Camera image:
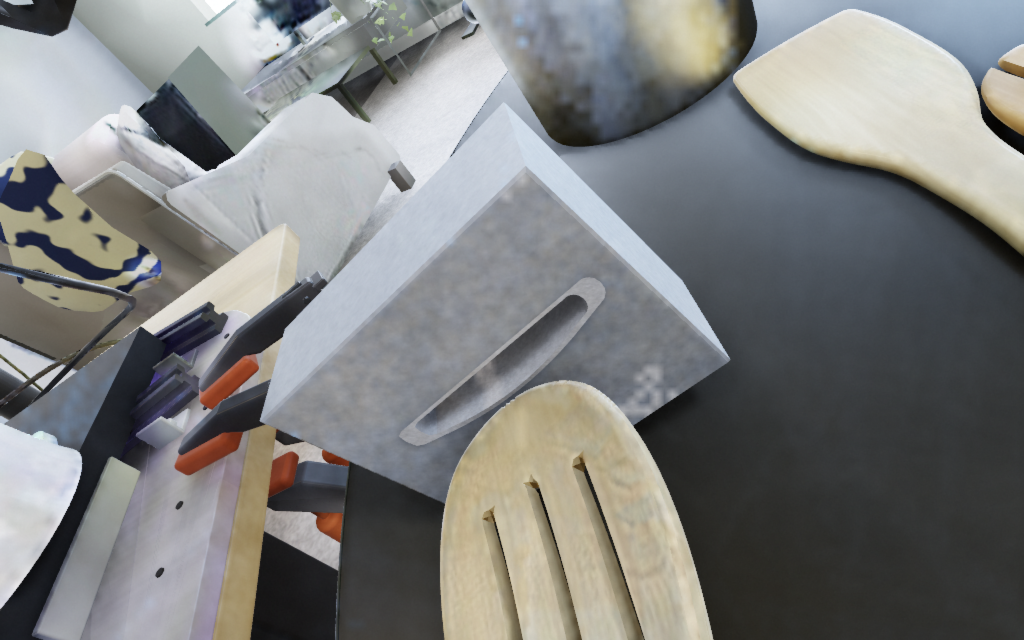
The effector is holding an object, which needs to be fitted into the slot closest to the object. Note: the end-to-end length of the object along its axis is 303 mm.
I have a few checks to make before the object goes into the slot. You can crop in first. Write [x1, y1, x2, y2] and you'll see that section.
[330, 180, 790, 640]
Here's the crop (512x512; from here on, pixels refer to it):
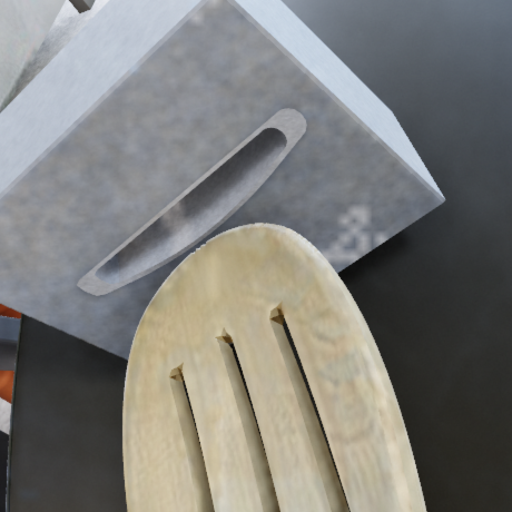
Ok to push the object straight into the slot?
Not yet. Swing the object's rear end 3 degrees to the left and 3 degrees nearer to the camera, pivoting on its leading end. Move the object 4.5 mm nearer to the camera. Then slide it straight in.
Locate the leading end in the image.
[201, 249]
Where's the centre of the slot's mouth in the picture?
[192, 216]
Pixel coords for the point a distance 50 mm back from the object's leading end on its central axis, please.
[255, 474]
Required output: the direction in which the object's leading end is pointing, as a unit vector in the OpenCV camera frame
[-0.19, -0.66, 0.73]
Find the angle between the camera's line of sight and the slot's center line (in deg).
45 degrees
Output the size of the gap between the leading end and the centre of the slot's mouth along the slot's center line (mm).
6.0 mm
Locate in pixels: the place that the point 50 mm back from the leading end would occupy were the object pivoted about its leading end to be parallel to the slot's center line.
[238, 471]
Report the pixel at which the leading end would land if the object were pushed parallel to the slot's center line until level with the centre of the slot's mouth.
[197, 229]
